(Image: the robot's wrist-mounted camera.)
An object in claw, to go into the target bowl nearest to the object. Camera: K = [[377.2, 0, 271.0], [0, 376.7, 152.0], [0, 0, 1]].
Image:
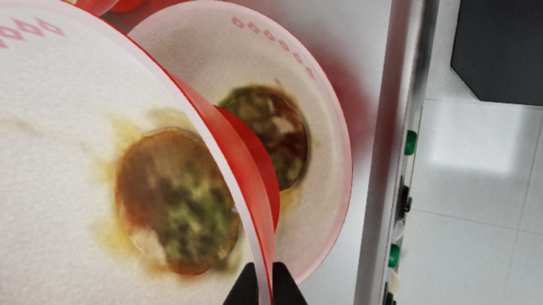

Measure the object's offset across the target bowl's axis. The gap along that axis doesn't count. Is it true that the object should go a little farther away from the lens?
No
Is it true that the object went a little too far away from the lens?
Yes
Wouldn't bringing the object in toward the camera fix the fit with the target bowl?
Yes
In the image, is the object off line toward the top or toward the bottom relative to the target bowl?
Toward the bottom
